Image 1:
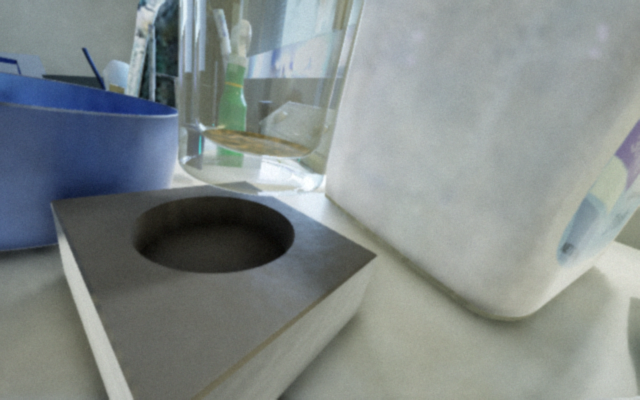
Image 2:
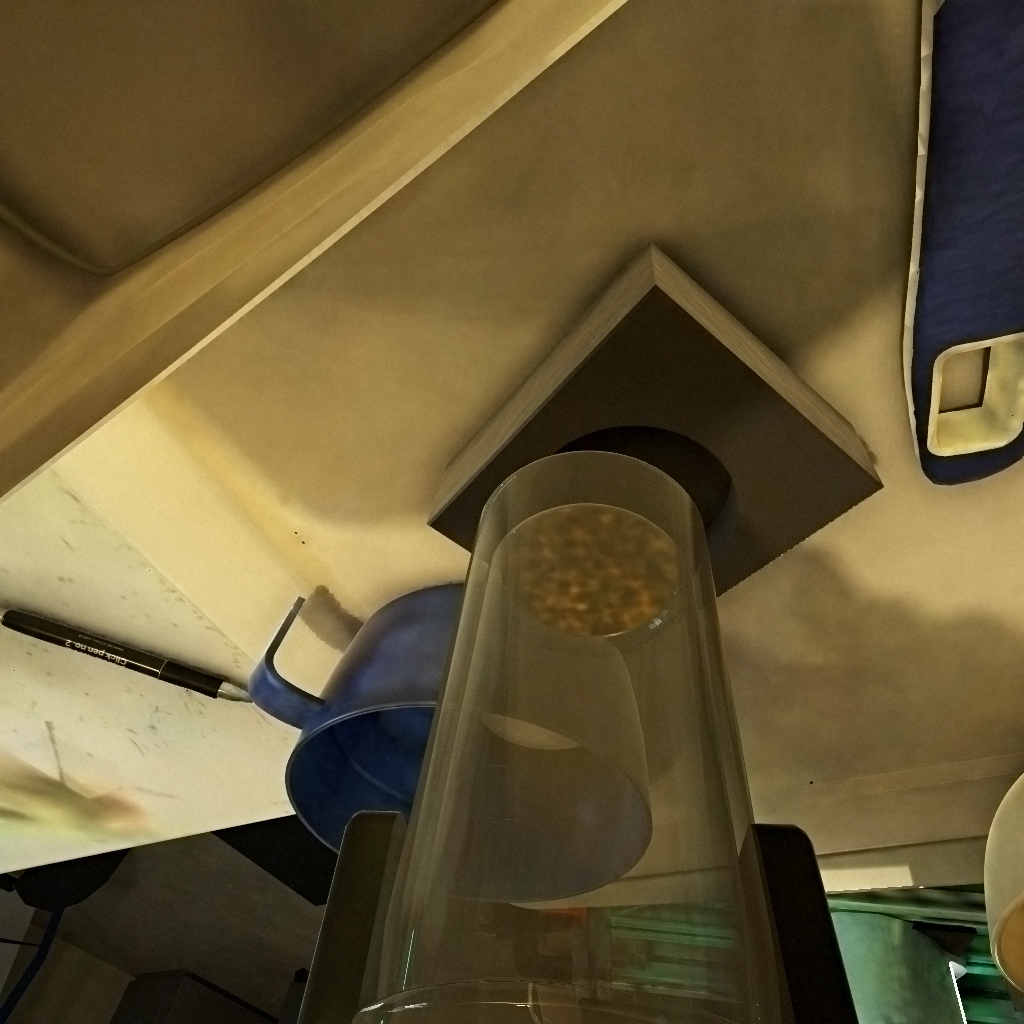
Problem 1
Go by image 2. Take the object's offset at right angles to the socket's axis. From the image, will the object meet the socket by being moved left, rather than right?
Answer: No
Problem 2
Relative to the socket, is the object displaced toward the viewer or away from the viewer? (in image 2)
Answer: Toward the viewer
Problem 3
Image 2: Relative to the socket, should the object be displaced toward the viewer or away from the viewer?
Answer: Away from the viewer
